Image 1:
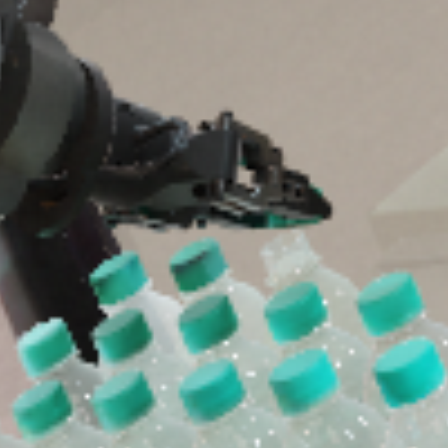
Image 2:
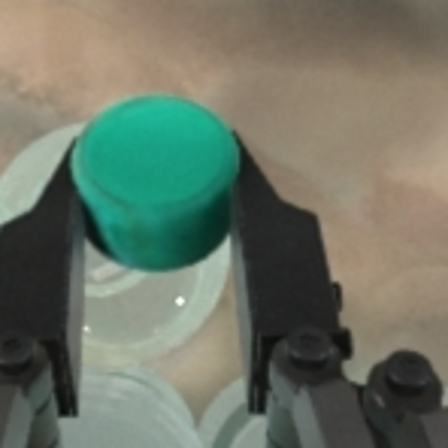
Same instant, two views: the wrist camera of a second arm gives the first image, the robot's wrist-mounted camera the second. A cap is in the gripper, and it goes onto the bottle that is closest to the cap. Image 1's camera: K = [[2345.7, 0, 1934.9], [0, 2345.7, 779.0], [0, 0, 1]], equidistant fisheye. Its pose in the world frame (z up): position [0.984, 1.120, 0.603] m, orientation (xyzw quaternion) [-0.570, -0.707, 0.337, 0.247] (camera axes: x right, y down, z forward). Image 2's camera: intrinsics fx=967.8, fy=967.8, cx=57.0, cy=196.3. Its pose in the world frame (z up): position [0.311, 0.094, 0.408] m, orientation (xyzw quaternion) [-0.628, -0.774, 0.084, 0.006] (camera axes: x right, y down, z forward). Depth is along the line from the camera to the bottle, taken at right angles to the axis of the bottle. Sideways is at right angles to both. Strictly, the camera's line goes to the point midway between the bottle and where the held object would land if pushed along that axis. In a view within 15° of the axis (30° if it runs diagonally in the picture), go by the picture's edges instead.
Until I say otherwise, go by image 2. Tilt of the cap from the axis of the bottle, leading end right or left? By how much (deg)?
1° right
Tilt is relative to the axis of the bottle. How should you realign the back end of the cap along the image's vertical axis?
Tilt it down
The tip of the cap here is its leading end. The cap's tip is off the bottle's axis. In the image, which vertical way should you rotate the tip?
Up
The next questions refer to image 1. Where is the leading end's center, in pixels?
[295, 224]
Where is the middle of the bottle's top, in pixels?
[282, 242]
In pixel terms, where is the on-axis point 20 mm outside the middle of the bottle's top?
[269, 208]
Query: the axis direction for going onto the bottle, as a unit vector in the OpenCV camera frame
[0.04, 0.76, 0.65]
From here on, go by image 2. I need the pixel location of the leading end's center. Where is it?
[156, 208]
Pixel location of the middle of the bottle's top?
[90, 215]
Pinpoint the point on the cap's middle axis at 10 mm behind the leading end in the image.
[155, 176]
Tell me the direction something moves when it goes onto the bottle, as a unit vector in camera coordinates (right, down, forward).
[0.10, 0.14, 0.99]
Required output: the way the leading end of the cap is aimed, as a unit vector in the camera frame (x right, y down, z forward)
[0.11, 0.62, 0.78]
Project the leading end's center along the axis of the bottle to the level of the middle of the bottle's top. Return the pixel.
[156, 213]
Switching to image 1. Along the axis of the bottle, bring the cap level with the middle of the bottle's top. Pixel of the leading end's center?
[300, 238]
